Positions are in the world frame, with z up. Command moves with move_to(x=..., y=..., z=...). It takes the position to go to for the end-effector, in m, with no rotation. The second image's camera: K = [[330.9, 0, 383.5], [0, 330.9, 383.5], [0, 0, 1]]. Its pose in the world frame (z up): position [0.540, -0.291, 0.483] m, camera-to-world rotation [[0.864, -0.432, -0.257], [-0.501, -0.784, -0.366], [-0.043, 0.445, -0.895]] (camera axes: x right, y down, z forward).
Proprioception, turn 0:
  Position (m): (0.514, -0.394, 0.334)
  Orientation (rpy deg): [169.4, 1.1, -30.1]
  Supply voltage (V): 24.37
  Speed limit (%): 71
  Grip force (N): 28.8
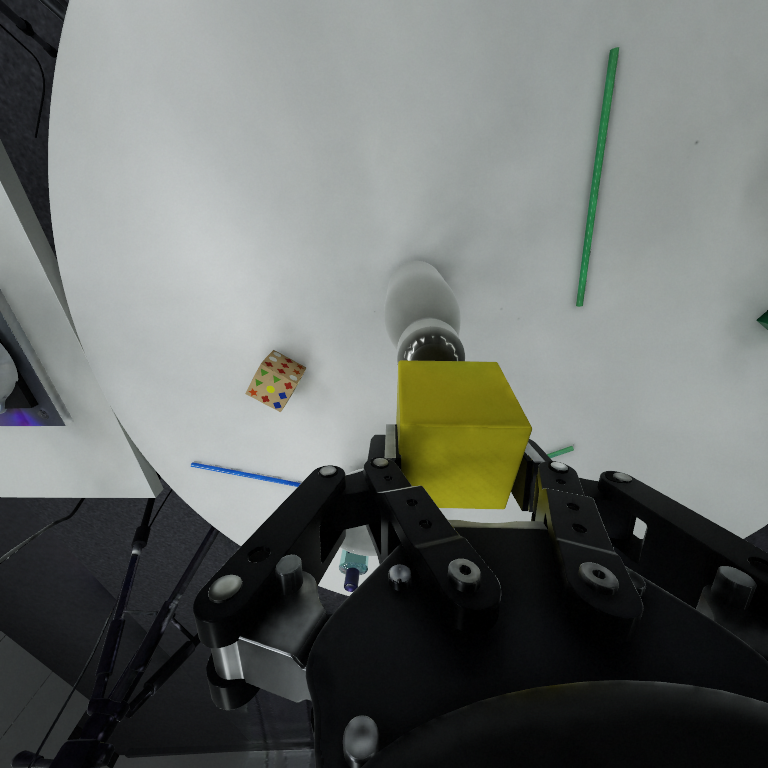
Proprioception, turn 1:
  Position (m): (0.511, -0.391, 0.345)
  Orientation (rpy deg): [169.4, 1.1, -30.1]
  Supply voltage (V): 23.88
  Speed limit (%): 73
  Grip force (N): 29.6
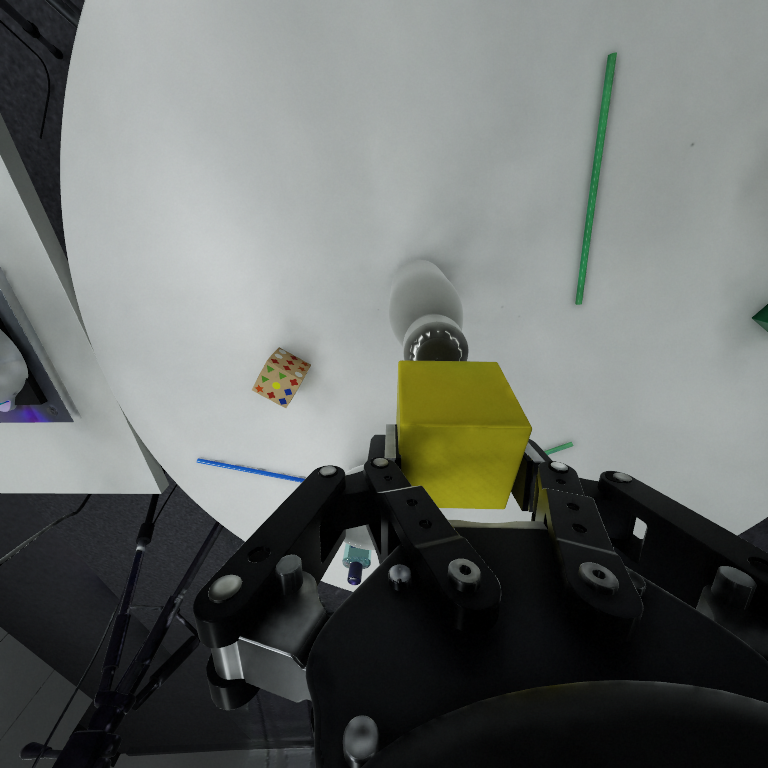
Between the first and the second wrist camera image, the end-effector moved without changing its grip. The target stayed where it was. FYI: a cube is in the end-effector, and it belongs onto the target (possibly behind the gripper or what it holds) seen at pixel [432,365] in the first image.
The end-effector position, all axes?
(0.511, -0.391, 0.345)
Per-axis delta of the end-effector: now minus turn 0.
(-0.003, 0.003, 0.011)
